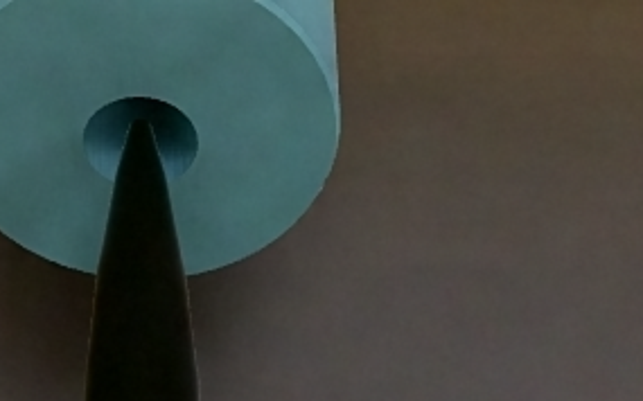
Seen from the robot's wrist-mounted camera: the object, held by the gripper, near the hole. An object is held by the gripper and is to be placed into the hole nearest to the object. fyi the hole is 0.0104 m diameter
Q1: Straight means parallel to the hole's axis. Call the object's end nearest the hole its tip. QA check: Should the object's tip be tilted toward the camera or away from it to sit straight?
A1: The tip should be tilted 5.2° away from the camera.

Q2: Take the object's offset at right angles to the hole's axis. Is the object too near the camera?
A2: Yes
